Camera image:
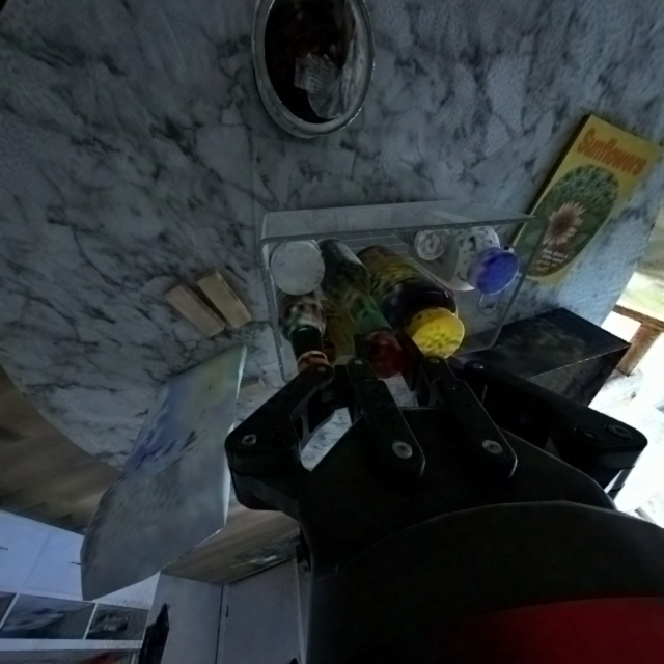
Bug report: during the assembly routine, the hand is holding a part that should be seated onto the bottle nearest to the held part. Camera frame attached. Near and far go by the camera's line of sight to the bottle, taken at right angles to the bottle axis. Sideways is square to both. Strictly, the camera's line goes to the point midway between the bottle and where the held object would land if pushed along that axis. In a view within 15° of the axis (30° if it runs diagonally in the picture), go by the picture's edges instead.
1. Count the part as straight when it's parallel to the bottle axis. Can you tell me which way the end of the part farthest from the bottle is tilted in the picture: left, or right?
Left
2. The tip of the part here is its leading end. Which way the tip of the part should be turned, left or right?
It should be turned to the left.
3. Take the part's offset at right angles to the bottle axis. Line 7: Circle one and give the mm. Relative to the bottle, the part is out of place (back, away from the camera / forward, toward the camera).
Forward, toward the camera, 3 mm
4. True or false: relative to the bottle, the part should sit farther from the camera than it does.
True
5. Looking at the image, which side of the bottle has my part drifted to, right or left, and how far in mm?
Left, 4 mm
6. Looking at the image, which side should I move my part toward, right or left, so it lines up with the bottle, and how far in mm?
Right, 4 mm
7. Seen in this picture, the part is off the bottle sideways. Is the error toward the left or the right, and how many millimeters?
Toward the left, 4 mm
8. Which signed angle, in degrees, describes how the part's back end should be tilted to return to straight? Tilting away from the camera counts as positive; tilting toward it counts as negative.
+14°
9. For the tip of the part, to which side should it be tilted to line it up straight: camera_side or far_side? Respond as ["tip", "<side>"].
["tip", "camera_side"]
